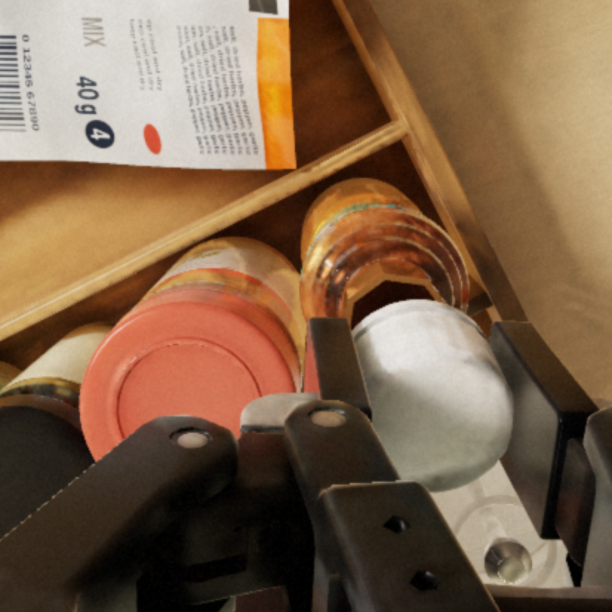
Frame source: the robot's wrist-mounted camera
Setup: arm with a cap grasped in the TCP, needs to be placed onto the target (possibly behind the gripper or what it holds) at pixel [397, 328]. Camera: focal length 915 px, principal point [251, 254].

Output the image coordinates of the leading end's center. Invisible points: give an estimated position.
[413, 372]
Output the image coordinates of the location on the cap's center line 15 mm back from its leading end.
[428, 410]
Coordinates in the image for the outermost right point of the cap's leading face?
[492, 371]
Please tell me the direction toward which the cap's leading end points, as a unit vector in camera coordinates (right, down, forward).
[0.00, -0.31, 0.95]
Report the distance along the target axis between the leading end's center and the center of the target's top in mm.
Unclear when looking along the axis: roughly 13 to 34 mm. A look from the side would settle it.
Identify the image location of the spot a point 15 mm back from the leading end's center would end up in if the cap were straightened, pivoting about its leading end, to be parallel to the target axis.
[422, 396]
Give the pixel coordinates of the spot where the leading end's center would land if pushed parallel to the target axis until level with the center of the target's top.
[403, 343]
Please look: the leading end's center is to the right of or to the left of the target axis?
right
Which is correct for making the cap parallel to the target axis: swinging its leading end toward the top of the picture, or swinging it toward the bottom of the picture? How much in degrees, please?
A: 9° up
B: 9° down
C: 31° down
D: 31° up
B
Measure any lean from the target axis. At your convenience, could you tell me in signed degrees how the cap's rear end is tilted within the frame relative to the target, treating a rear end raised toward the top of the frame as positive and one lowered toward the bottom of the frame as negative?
-9°
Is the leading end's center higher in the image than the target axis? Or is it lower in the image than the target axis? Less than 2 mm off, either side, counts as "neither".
lower
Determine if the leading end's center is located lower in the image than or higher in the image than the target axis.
lower
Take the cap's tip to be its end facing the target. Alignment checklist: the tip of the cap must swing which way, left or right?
right
